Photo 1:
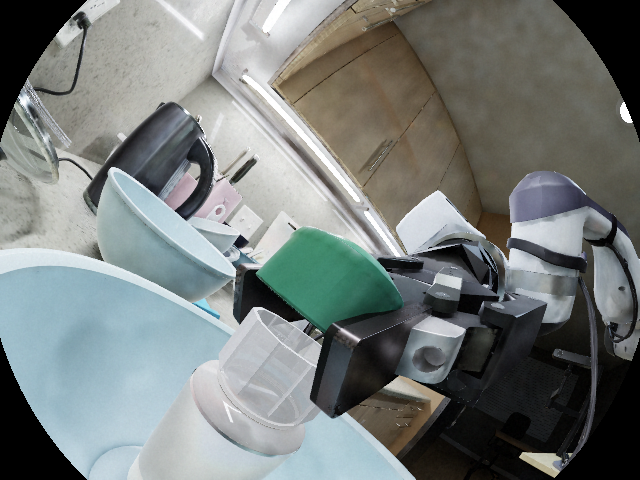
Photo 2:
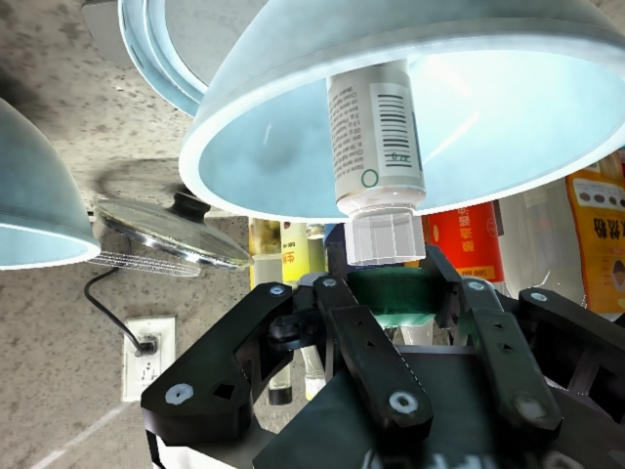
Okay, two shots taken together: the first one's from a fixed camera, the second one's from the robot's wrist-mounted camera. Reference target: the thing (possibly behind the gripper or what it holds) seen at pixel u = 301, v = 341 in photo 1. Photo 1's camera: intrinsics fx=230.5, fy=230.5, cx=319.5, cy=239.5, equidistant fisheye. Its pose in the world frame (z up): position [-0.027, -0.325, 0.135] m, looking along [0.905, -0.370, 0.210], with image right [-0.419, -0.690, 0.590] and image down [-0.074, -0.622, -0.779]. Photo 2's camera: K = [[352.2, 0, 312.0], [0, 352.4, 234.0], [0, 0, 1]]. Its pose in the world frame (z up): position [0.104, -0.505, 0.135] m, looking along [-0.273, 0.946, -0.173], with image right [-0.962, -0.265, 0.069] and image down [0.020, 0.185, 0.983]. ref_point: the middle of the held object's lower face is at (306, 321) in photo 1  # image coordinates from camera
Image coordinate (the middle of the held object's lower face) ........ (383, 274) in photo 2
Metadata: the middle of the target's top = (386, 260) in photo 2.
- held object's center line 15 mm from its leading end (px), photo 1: (339, 283)
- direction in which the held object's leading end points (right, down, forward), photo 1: [-0.65, 0.70, -0.31]
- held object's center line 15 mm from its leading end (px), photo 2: (386, 308)
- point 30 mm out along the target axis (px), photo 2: (393, 330)
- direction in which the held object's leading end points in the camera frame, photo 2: [-0.05, -0.95, 0.31]
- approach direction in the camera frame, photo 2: [-0.07, -0.98, 0.17]
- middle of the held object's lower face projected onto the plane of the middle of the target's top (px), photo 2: (381, 261)
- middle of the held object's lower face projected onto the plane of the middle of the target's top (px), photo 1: (294, 336)

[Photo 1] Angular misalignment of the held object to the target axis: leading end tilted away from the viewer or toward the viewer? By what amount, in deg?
7 degrees toward

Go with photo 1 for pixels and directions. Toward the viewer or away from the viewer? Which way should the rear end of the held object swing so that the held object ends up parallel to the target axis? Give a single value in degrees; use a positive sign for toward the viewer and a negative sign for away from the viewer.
7

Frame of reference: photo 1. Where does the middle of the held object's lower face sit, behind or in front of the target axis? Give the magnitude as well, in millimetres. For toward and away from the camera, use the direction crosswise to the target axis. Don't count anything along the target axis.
0.8 mm in front

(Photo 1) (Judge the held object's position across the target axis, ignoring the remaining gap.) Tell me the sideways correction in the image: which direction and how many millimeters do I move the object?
Right, 2.6 mm

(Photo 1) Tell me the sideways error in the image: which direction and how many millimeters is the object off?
Left, 2.6 mm

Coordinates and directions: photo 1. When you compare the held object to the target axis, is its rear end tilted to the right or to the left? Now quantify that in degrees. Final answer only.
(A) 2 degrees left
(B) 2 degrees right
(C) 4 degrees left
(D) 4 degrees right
D

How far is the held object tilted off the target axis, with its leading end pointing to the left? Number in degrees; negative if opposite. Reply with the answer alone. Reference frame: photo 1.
4

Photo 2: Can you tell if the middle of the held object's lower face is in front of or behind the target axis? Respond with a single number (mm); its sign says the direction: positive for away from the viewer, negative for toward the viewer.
2.0

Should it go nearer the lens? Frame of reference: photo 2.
Yes
